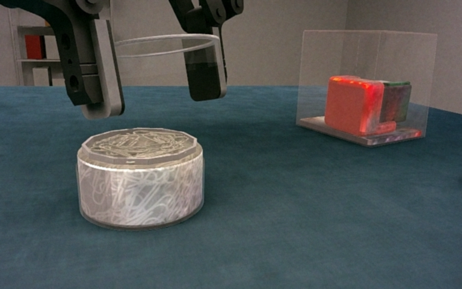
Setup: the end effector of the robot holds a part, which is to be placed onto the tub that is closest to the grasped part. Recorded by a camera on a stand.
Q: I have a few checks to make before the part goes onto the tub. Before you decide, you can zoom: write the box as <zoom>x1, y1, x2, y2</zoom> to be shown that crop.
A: <zoom>20, 0, 260, 240</zoom>
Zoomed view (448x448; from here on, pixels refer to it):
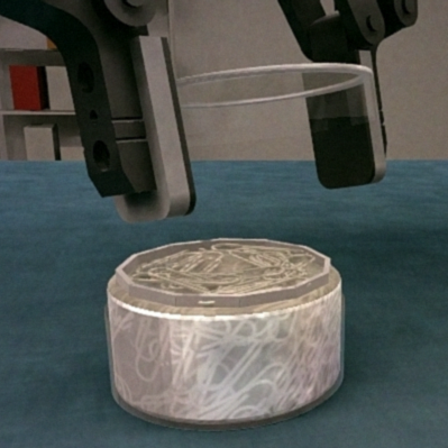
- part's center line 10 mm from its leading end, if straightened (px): (260, 93)
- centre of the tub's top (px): (228, 263)
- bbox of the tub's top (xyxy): [115, 238, 330, 295]

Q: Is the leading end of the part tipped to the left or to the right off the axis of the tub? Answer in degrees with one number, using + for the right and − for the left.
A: 8

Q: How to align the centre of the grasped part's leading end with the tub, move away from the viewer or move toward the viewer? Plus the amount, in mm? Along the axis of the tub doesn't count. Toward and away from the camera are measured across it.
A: 5 mm toward

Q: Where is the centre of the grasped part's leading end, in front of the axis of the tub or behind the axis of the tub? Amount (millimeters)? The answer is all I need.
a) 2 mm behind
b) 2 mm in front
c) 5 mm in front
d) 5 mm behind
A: d
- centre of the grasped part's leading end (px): (261, 133)

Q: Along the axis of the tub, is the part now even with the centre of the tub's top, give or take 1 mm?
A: no
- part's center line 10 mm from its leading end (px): (254, 93)

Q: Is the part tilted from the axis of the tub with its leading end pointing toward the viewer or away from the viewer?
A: toward

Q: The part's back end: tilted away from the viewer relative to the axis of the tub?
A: yes
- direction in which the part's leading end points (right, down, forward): [0.13, 0.98, 0.16]
